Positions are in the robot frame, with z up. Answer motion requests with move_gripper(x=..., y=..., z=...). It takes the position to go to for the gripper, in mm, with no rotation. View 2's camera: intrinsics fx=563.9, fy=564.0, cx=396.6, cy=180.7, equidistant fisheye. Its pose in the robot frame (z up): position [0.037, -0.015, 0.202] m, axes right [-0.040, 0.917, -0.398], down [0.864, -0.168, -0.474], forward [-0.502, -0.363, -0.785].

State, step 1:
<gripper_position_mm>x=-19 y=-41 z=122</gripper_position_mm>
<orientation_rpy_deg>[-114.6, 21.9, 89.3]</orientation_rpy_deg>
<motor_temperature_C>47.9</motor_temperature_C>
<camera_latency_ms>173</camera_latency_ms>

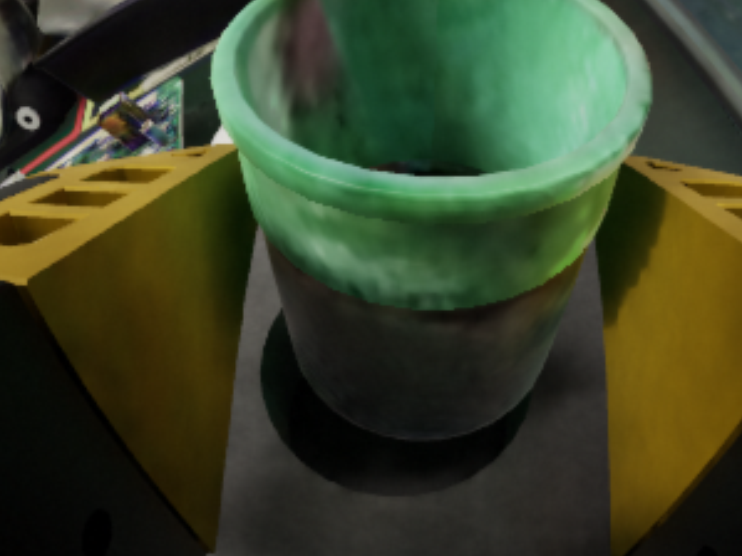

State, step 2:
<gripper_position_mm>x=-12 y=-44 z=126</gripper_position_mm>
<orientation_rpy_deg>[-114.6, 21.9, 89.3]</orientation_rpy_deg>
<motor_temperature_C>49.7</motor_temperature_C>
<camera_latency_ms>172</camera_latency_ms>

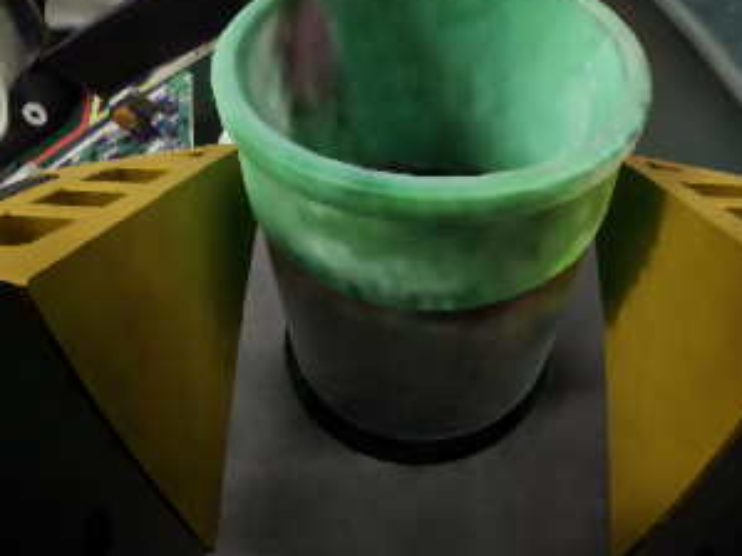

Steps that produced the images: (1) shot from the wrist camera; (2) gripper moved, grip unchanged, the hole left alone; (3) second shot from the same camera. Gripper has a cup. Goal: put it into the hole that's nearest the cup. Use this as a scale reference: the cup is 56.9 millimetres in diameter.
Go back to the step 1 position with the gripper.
move_gripper(x=-19, y=-41, z=122)

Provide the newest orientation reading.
[-114.6, 21.9, 89.3]
